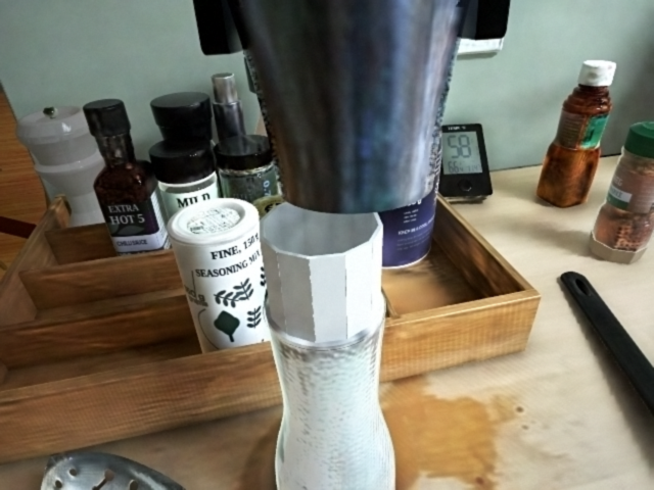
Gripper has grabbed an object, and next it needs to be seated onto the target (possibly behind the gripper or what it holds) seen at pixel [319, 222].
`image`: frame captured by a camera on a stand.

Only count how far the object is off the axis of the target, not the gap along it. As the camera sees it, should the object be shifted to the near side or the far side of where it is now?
the far side

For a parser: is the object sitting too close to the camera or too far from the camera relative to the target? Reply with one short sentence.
It is too close to the camera.

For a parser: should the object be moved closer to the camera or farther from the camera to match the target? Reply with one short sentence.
It should be moved farther from the camera.

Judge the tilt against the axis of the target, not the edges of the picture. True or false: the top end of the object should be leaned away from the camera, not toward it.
False

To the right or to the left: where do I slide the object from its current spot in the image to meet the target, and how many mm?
To the left, 12 mm
